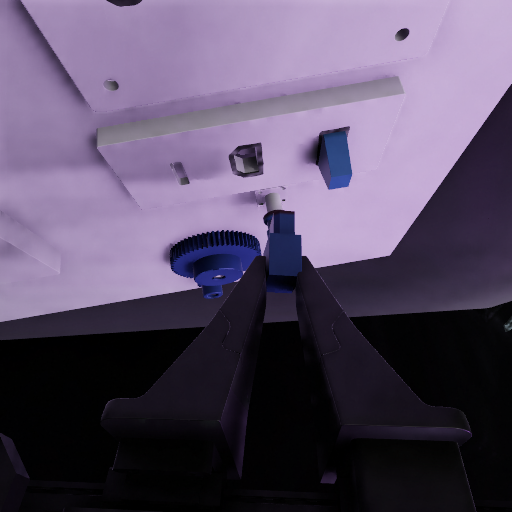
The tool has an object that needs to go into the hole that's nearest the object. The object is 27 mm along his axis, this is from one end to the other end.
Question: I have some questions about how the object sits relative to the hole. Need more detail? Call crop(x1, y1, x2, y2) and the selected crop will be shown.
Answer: crop(140, 120, 350, 330)
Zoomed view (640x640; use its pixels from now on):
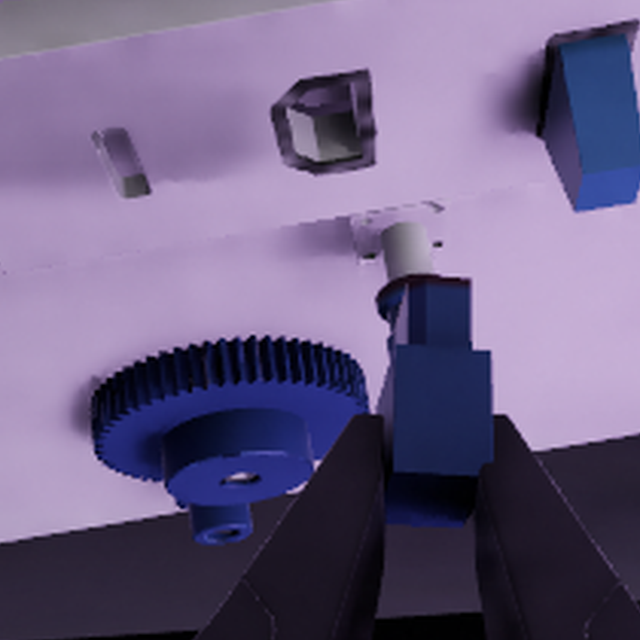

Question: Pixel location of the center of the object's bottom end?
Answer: [430, 306]

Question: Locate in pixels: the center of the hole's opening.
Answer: [325, 128]

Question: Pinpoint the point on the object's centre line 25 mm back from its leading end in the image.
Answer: [429, 488]

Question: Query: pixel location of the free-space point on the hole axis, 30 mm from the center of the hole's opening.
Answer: [358, 318]

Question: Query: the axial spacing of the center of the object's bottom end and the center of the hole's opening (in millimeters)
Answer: 30.2 mm

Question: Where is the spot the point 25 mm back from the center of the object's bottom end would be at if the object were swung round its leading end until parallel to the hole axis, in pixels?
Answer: [466, 486]

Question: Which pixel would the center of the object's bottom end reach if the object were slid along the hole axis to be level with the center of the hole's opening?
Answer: [391, 115]

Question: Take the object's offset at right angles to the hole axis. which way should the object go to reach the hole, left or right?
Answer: left
